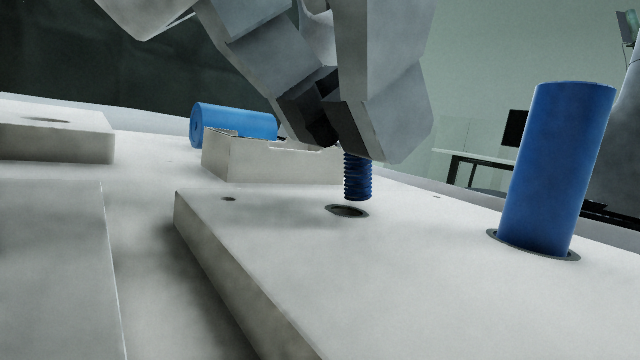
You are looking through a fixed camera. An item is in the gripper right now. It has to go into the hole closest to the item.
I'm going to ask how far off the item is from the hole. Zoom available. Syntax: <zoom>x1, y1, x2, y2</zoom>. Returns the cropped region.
<zoom>290, 140, 390, 240</zoom>
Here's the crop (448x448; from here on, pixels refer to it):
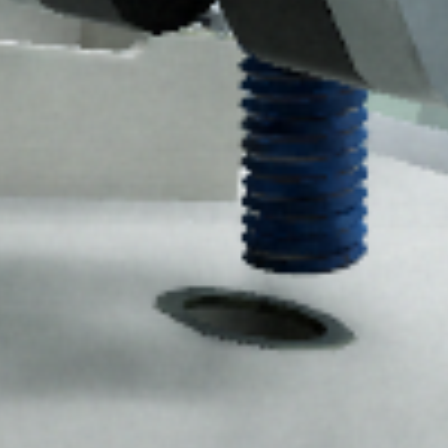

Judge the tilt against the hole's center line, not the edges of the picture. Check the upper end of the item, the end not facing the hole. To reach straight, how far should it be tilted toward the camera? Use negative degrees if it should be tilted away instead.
-8°

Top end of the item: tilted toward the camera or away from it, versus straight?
Toward

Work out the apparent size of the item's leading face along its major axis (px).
126 px

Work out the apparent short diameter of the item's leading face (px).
42 px

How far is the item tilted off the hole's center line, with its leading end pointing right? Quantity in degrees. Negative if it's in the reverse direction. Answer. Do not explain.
+10

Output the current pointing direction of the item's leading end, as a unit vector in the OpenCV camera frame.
[0.03, 0.96, 0.28]

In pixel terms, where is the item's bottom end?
(303, 254)

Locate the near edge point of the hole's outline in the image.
(249, 336)

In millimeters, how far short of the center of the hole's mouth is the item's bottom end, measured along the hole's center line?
3.0 mm

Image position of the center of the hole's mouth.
(254, 317)

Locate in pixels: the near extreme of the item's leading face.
(302, 276)

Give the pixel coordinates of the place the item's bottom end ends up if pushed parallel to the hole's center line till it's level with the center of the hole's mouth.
(295, 298)

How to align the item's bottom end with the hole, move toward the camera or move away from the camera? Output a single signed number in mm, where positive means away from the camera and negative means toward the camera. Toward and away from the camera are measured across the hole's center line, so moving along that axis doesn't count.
-7.1

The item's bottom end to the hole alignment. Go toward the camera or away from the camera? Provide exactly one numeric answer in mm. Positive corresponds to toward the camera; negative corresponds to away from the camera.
+7.1
